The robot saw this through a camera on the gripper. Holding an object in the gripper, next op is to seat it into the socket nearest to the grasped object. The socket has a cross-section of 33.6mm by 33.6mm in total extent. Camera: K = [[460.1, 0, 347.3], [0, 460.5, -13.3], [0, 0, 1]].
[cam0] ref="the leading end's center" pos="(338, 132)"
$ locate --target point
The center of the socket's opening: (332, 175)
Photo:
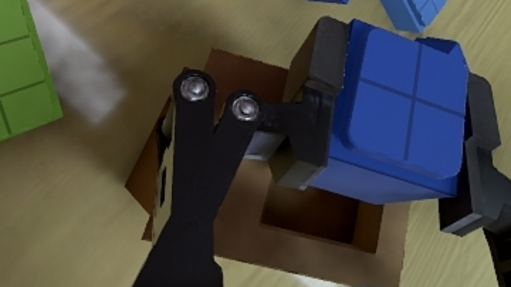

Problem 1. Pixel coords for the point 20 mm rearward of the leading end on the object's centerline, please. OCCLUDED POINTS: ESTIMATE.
(367, 119)

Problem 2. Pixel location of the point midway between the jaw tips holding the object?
(390, 77)

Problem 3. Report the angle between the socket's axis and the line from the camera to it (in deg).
13

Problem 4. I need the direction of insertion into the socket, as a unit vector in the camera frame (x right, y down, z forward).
[-0.25, 0.39, 0.89]

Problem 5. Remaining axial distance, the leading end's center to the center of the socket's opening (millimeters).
Hard to tell when looking along the axis: about 1 to 16 mm. A look from the side would help.

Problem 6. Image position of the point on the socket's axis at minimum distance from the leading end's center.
(335, 175)

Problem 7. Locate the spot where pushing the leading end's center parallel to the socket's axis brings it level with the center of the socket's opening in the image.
(335, 134)

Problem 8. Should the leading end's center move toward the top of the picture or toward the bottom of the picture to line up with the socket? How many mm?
12 mm down

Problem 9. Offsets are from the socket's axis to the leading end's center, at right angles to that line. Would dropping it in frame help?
Yes

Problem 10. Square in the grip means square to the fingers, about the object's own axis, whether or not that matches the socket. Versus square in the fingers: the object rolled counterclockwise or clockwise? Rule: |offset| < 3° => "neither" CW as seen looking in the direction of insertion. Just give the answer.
neither

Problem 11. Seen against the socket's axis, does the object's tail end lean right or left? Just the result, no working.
right

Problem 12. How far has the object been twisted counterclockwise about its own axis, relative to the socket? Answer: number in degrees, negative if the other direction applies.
-1

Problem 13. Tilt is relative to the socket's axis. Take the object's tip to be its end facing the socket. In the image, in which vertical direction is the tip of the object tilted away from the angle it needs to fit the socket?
Down

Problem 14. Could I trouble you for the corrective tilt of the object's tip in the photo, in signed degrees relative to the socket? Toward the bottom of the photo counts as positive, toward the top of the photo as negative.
-3°
